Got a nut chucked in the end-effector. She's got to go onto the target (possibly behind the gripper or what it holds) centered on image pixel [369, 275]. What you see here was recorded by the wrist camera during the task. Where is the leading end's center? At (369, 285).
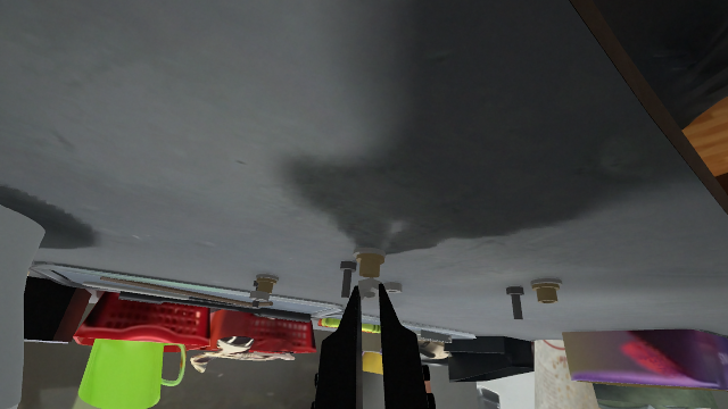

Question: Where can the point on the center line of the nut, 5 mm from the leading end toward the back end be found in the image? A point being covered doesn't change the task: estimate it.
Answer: (369, 294)
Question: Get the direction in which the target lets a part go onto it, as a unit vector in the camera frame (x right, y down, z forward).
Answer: [0.07, -0.90, 0.43]
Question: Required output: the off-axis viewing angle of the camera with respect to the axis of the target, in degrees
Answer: 77
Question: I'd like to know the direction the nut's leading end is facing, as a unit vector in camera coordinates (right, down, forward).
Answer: [-0.03, -0.69, 0.72]
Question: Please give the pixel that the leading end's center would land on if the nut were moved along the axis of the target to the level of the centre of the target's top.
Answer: (369, 275)
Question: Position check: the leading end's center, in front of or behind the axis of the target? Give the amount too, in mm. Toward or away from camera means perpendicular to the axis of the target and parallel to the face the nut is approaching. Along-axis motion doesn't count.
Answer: Can't tell exactly from this view: probably between 3.0 mm in front and 8.0 mm behind. I'd look again from closer, or from another side.
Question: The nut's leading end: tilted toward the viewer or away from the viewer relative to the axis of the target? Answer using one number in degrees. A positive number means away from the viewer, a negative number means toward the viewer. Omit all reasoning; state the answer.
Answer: 21
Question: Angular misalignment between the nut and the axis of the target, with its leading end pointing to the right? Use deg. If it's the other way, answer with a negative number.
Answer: -5
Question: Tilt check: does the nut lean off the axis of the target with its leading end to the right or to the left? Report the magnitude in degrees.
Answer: 5 degrees left
